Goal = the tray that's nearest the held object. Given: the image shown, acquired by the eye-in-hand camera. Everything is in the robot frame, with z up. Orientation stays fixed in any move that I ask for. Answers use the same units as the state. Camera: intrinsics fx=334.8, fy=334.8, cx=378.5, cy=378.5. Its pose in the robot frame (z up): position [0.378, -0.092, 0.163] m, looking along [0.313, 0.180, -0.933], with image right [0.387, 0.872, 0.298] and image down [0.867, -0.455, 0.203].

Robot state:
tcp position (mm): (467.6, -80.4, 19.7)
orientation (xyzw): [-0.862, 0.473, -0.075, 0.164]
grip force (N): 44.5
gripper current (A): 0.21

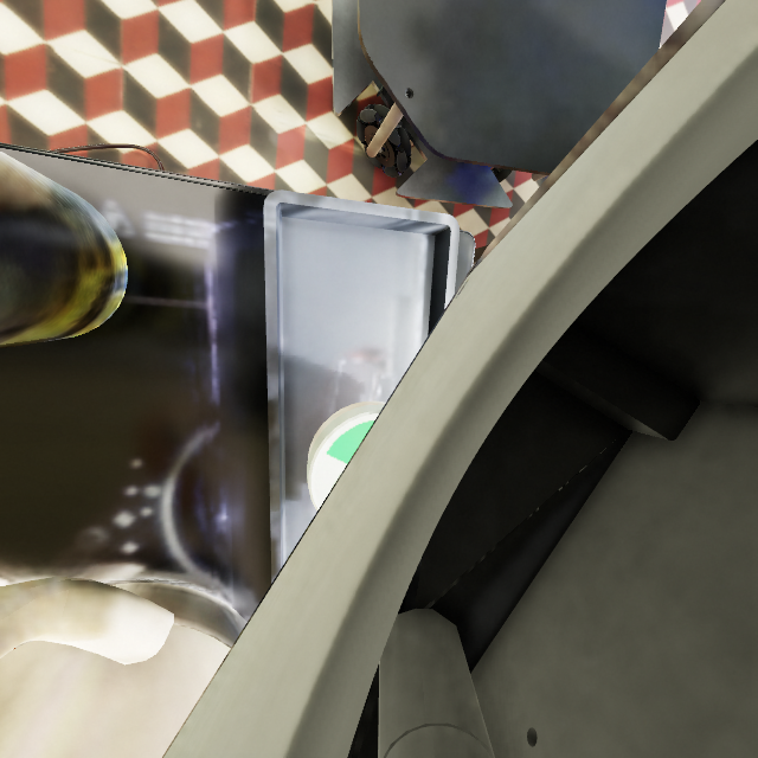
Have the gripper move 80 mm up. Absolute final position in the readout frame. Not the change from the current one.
(467.6, -80.4, 99.7)

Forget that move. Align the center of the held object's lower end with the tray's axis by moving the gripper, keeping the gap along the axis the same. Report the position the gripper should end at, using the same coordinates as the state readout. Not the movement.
(471.6, -80.7, 19.7)
